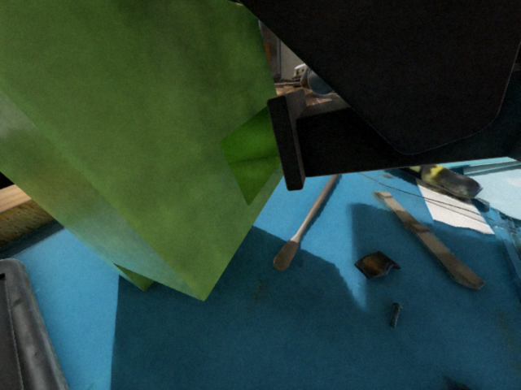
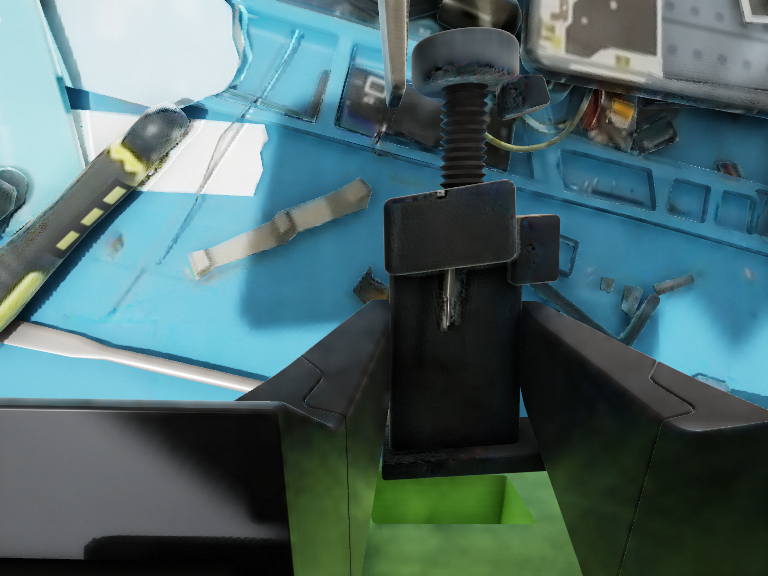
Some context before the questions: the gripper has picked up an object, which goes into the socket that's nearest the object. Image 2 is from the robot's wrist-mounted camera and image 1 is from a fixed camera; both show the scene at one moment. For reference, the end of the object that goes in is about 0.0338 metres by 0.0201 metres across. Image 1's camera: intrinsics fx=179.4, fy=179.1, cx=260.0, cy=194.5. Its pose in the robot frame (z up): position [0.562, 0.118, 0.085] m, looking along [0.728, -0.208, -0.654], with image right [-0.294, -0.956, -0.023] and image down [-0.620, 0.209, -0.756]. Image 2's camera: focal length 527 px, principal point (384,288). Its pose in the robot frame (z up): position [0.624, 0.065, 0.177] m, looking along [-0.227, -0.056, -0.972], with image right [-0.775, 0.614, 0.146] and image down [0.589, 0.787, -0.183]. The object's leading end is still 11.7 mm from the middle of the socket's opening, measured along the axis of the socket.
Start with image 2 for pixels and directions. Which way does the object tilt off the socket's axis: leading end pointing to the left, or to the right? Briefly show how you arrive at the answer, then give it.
Leading end at (463,454)
50 mm back along its center line: (456,213)
If it were straight, that would be at (493,214)
The difference has a component of 36.5 px to the left
At about 5.19 px/mm, that's 36.5 / 5.19 = 7.0 mm
Its back end leans asin(7.0 / 50) = 8° that way, so its leading end points to the right
Answer: right
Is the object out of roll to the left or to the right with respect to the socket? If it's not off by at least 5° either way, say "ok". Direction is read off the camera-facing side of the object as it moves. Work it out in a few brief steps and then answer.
Across its leading end, its midline runs from (382,458) to (544,451)
Matched to the socket, that would run from (382,462) to (540,447)
So it's rolled about 7° to the left
Answer: left
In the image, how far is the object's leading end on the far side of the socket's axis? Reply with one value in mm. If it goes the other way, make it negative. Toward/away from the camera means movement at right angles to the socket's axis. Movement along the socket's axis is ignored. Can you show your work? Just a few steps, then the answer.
Image 2: leading end at (463,454), socket at (446,496)
Image 1: leading end at (290,132), socket at (261,148)
Let g be the gap along the axis, d the offset away from image 2's camera, and s the offset to the right in image 2
s ≈ 2.4 mm
In image 2 it looks 8.7 mm out along the axis: 0.87 g + 0.49 d - 0.01 s = 8.7
In image 1 it looks -3.0 mm across the axis (down is positive): 1.0 d + 0.03 s = -3.0
Solving: g = 11.8 mm, d = -3.1 mm
Answer: -3.1
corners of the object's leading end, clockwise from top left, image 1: (262,94), (294,91), (304,149), (285,192)
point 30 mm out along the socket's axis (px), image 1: (368,129)
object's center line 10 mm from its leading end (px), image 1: (329,123)
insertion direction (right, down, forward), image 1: [-0.85, 0.02, 0.53]
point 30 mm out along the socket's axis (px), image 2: (462,364)
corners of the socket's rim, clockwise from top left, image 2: (364,470), (506,475), (540,527), (372,523)
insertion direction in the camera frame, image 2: [-0.10, 0.98, 0.15]
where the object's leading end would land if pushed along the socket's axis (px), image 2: (456,506)
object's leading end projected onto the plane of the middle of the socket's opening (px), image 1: (255,139)
